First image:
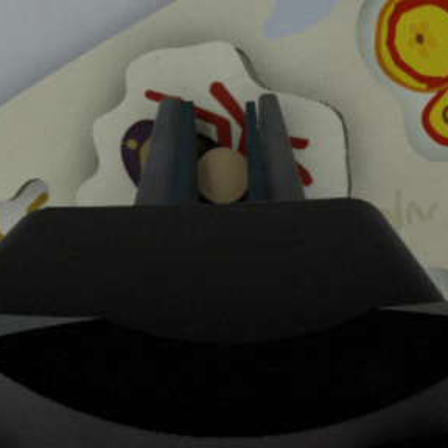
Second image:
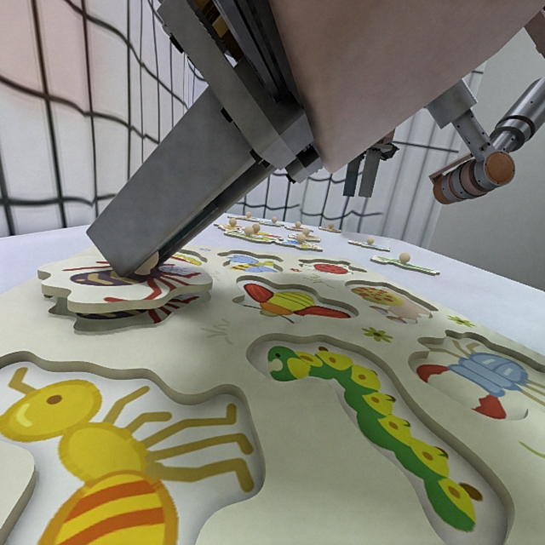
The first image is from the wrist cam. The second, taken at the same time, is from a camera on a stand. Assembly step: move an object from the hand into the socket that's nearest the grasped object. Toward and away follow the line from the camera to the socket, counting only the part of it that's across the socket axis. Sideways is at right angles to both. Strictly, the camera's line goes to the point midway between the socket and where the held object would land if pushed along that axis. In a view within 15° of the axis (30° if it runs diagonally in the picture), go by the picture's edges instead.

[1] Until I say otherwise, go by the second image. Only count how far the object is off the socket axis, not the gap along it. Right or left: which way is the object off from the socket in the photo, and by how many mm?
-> Left, 0.7 mm

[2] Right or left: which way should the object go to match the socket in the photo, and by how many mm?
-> Right, 0.7 mm

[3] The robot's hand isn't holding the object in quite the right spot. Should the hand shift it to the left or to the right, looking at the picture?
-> It should shift it to the right.

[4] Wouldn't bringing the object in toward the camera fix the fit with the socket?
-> No

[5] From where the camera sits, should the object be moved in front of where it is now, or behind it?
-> behind

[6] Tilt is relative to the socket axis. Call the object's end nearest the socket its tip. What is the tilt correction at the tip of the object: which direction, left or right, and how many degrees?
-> Right, 2°
